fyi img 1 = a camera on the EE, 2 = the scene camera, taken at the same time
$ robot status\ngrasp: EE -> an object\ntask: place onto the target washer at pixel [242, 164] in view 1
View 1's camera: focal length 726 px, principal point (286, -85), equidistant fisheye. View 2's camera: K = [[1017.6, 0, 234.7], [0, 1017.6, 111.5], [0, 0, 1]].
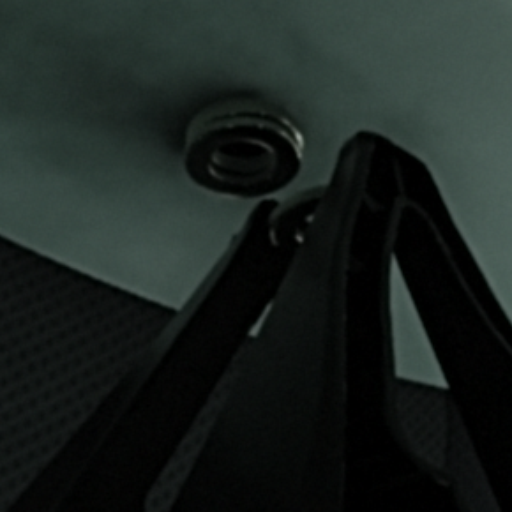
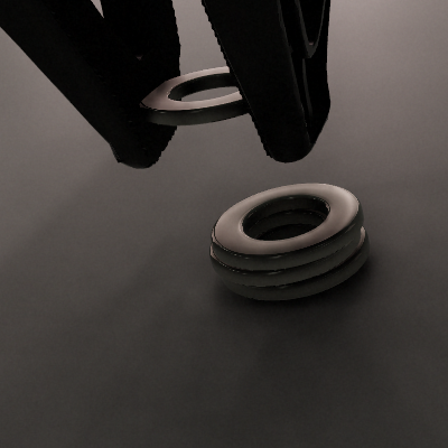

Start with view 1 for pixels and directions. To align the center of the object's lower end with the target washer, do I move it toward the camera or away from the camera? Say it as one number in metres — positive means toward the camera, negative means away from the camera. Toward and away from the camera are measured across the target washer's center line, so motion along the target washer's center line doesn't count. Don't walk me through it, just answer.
-0.0011
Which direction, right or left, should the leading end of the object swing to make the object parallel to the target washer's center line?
right
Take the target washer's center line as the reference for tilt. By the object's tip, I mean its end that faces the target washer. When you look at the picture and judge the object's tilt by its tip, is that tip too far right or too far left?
The tip is too far left.
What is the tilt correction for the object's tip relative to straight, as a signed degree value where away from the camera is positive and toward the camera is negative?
+4°
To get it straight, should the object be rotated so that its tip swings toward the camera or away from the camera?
Away from the camera
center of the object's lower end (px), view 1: (331, 218)
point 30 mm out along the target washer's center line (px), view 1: (247, 323)
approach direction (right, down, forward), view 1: [-0.06, -0.50, 0.86]
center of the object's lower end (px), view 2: (212, 100)
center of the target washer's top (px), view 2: (284, 216)
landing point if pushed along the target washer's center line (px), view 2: (234, 188)
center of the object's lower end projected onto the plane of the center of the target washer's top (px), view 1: (323, 154)
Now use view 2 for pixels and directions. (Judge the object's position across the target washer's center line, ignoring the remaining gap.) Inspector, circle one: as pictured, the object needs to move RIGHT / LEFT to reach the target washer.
Right
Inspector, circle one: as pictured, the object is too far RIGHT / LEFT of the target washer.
Left
